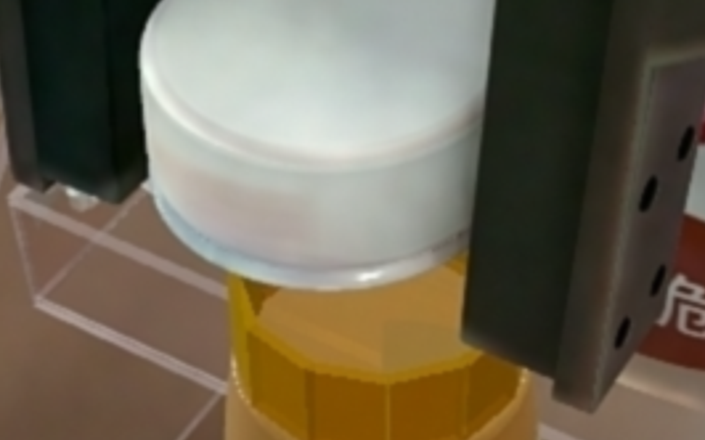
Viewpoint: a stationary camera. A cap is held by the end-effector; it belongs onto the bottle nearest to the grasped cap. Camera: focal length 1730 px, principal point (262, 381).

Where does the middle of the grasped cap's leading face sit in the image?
(331, 164)

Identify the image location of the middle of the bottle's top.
(380, 268)

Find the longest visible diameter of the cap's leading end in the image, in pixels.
365 px

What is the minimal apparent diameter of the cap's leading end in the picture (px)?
241 px

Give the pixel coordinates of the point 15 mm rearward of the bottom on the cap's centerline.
(329, 50)

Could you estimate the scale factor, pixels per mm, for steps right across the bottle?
9.3

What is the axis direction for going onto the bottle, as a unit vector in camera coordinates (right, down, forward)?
[0.05, 0.66, 0.75]

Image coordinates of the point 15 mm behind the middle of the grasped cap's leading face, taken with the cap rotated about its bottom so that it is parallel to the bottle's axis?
(329, 52)

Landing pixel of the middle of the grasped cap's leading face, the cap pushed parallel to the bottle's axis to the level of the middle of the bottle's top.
(333, 222)

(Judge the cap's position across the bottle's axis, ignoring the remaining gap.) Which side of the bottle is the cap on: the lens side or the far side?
the far side

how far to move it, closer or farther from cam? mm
closer, 7.3 mm

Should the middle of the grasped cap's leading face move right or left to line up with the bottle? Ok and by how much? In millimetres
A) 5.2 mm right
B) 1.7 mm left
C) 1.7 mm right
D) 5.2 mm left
A

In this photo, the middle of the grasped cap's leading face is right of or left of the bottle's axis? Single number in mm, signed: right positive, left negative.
-5.2
